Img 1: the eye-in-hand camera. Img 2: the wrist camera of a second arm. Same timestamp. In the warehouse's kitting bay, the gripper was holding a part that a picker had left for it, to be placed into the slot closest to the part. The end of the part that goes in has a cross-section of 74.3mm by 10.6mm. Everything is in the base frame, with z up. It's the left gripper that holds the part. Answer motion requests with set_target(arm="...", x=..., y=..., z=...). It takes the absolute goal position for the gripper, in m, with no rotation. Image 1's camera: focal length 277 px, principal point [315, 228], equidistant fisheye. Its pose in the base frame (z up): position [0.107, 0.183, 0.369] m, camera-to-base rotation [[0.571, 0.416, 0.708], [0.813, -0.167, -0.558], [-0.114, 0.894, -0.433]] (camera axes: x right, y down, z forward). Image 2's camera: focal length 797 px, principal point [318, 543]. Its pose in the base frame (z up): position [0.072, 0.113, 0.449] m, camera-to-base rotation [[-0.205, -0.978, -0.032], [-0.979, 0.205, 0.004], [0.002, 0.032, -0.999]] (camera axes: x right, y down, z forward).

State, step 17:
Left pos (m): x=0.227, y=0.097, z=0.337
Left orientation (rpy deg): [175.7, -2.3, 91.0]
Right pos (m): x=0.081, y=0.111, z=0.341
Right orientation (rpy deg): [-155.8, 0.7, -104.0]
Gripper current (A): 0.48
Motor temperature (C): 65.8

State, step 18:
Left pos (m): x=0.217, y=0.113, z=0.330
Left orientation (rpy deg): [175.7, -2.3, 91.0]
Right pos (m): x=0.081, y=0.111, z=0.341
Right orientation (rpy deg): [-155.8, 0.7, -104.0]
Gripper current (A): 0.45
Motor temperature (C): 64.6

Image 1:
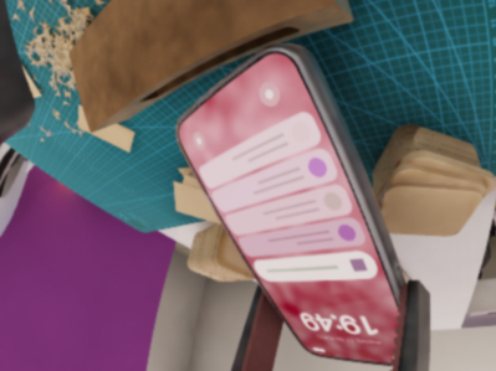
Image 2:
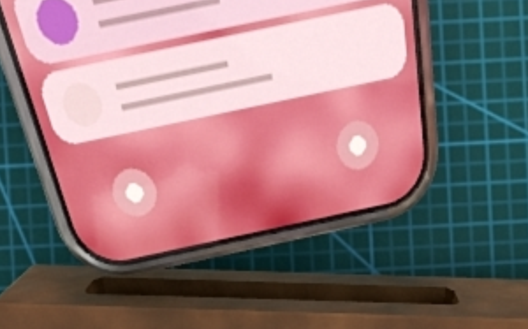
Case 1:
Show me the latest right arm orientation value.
[-155.8, 0.7, -104.0]
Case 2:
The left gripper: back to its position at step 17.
set_target(arm="left", x=0.227, y=0.097, z=0.337)
